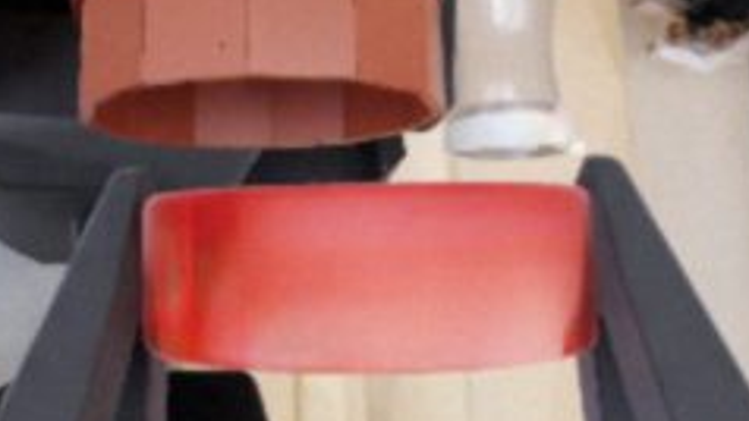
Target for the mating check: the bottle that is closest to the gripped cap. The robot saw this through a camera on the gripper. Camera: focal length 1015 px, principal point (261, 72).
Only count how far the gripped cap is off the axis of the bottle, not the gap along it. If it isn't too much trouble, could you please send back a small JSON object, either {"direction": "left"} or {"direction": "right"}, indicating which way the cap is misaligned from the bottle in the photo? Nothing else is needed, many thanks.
{"direction": "right"}
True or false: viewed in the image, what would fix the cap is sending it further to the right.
False
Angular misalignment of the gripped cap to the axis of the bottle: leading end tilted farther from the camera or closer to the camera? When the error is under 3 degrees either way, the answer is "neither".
closer
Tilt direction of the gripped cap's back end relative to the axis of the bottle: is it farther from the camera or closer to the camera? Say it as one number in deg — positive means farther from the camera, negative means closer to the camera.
6
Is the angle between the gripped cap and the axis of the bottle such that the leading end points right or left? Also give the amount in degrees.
0 degrees
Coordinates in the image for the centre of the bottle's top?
(260, 119)
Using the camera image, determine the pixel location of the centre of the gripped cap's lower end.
(362, 190)
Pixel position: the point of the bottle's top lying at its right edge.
(442, 116)
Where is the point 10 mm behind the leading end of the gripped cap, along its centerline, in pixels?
(364, 285)
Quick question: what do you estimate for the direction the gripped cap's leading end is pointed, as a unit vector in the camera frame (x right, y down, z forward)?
[-0.02, -0.99, 0.15]
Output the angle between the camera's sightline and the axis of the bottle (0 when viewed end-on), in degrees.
78
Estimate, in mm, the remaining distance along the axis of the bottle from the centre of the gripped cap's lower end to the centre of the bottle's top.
8.6 mm
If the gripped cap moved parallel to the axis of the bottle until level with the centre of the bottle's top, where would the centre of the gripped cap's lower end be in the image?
(359, 112)
